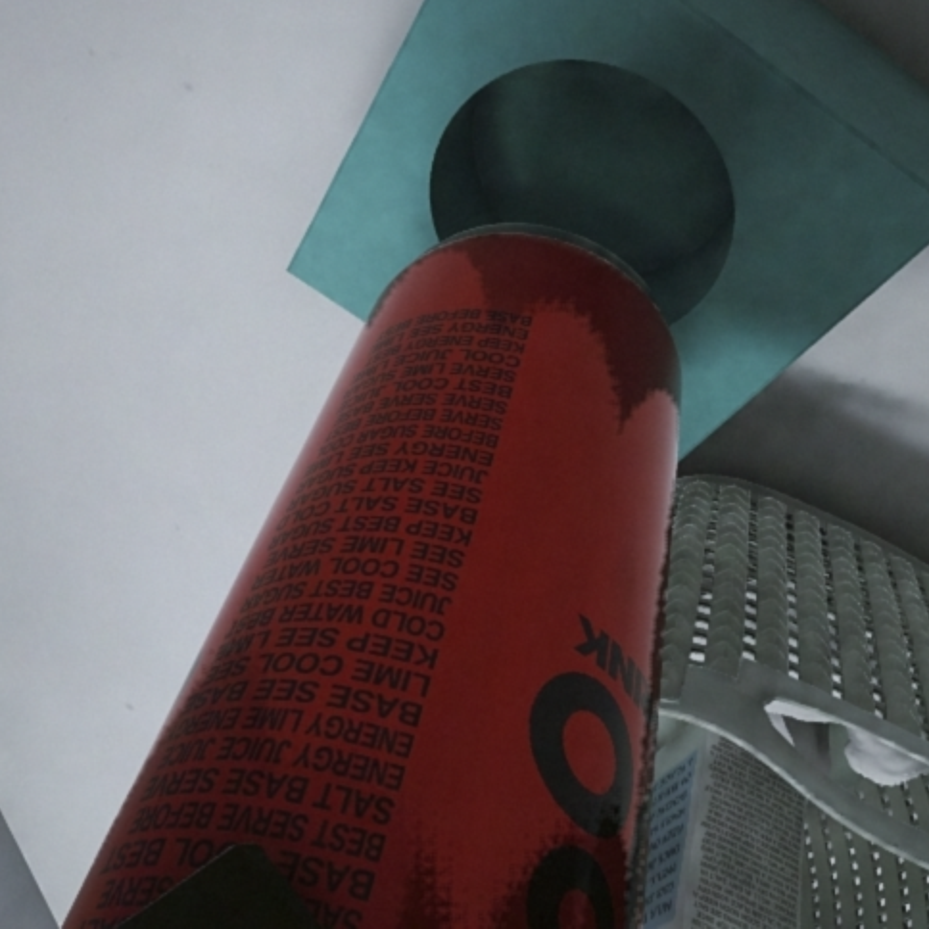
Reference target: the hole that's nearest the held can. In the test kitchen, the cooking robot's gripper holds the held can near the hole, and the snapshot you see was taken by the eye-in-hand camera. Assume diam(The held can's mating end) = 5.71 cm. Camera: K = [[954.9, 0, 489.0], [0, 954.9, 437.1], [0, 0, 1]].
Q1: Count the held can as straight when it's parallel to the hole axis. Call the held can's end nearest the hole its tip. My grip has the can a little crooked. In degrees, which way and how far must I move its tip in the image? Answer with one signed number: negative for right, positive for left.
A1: -5°
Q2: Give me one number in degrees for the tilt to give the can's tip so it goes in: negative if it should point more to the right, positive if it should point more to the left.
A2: -5°
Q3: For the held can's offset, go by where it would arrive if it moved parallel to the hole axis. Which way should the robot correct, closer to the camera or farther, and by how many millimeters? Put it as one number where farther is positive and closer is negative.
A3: -17 mm
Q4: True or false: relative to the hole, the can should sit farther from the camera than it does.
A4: False
